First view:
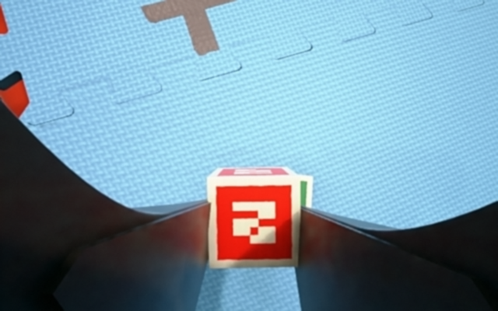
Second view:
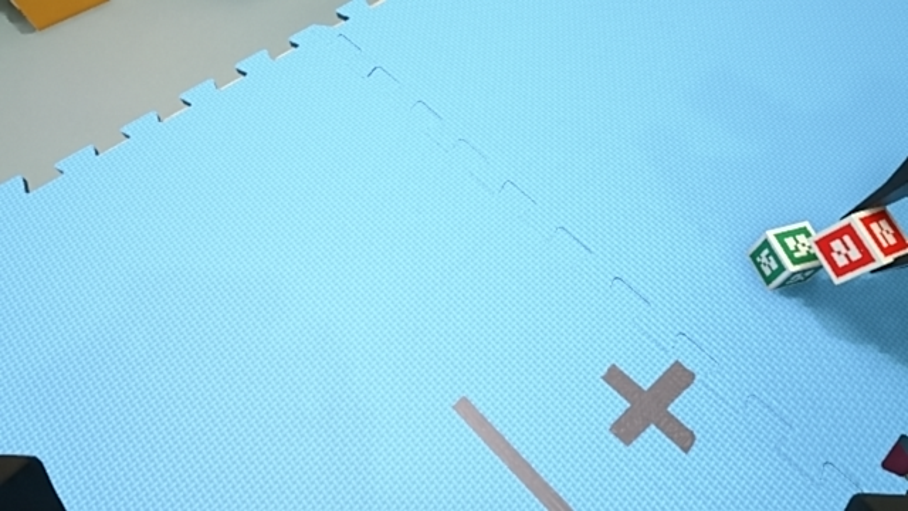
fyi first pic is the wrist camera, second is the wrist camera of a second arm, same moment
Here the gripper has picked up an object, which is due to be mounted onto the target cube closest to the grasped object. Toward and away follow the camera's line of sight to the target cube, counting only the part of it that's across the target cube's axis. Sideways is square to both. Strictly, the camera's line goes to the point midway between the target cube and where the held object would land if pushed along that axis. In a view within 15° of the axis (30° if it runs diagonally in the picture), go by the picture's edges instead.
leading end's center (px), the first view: (252, 202)
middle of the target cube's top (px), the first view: (283, 202)
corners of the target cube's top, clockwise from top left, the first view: (256, 169), (313, 176), (310, 235), (251, 230)
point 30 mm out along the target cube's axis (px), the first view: (301, 201)
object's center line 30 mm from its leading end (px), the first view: (254, 220)
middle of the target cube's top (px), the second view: (799, 245)
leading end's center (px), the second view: (836, 255)
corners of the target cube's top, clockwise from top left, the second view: (765, 231), (807, 220), (834, 260), (791, 271)
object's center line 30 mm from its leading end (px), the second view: (880, 235)
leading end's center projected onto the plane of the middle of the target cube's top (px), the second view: (819, 270)
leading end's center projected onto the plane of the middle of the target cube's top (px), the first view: (246, 202)

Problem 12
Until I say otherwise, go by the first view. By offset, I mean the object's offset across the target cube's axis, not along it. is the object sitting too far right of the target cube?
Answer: no

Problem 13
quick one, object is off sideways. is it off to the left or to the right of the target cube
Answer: to the left

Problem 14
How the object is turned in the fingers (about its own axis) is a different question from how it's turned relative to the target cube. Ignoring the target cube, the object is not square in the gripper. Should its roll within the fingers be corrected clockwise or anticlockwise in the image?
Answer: Clockwise

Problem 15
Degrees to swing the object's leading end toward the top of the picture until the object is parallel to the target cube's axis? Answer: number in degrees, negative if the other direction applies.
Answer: -13

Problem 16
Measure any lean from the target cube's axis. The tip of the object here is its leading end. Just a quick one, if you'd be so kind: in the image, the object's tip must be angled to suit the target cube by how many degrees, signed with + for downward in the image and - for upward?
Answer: +13°

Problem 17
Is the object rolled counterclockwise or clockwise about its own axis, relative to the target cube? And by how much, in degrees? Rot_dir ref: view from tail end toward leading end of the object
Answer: counterclockwise, 8°

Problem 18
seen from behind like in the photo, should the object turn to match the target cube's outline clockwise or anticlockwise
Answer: clockwise

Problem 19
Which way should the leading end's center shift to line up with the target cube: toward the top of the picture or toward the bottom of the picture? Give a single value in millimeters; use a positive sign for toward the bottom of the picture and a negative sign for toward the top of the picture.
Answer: 0

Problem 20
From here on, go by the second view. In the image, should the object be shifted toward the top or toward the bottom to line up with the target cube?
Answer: Toward the top

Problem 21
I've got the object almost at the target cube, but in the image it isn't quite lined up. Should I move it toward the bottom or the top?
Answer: top
